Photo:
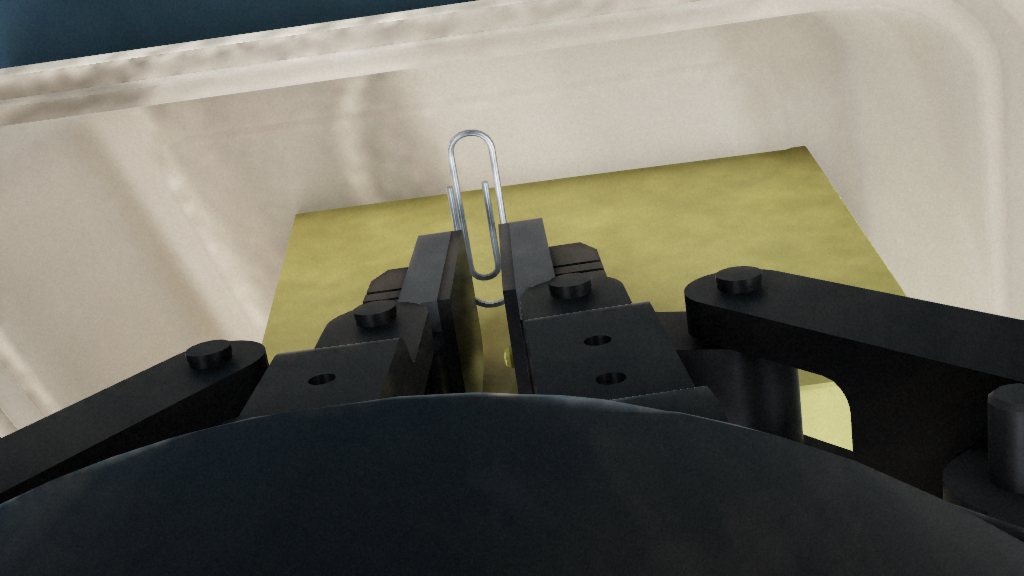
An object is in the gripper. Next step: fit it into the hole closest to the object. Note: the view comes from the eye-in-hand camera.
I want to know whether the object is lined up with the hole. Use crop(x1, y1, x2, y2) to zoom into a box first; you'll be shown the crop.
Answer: crop(380, 150, 680, 450)
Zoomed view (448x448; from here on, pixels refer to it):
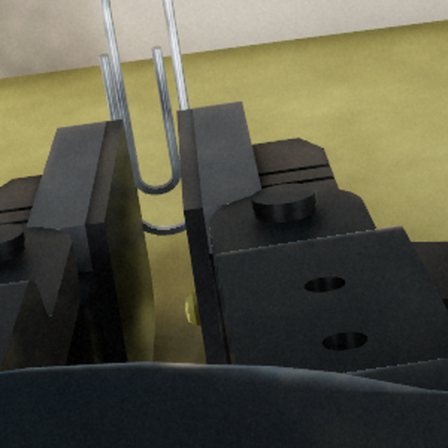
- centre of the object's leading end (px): (170, 234)
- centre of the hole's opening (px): (248, 301)
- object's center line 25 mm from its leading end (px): (134, 17)
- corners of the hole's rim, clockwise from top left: (183, 293), (308, 276), (314, 310), (186, 327)
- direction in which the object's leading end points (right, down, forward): [0.13, 0.85, 0.52]
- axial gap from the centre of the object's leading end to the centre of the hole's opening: 8.2 mm
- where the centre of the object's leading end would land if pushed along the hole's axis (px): (180, 299)
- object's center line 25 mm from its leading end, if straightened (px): (136, 16)
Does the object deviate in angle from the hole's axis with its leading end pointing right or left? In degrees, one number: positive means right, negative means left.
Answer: 0.4
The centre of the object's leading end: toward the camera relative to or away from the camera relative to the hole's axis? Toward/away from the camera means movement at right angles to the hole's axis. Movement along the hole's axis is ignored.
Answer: away
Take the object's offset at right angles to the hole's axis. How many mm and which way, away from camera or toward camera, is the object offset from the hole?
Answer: 2.3 mm away from the camera.
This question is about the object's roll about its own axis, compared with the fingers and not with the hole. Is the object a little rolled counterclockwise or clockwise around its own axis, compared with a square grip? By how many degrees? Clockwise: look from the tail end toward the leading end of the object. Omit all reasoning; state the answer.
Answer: counterclockwise, 0.2 degrees
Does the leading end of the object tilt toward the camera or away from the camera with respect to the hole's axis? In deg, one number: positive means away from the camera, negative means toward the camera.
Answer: 0.7
